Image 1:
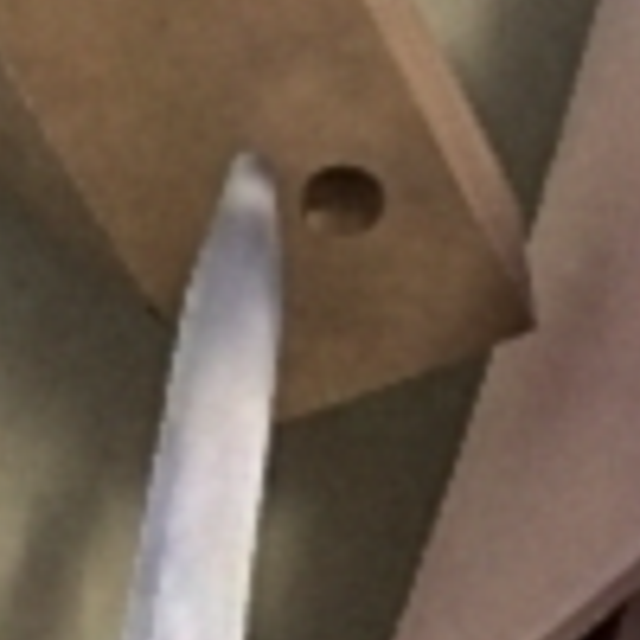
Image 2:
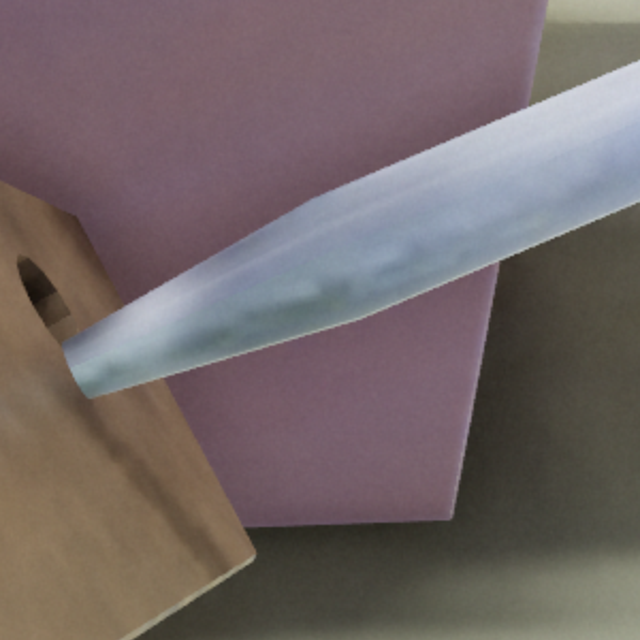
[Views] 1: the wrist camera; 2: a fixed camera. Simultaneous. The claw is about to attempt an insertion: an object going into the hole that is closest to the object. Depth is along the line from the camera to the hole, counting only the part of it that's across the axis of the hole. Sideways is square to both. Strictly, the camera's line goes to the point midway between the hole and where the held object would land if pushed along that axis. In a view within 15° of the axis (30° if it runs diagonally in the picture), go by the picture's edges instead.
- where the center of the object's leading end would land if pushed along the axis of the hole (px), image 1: (253, 161)
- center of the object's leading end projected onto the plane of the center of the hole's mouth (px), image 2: (59, 380)
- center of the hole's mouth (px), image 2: (52, 309)
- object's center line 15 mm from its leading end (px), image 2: (335, 256)
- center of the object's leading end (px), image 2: (76, 371)

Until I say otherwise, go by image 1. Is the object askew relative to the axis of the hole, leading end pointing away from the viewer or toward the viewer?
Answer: toward

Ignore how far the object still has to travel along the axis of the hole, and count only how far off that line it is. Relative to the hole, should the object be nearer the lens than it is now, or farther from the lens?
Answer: Farther

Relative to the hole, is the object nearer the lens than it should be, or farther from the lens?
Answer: Nearer
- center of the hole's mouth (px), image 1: (342, 201)
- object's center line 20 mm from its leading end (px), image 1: (229, 353)
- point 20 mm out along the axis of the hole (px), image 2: (360, 136)
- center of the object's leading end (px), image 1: (252, 169)
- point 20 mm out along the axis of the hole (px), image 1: (338, 359)

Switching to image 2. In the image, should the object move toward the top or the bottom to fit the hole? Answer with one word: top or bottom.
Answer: top
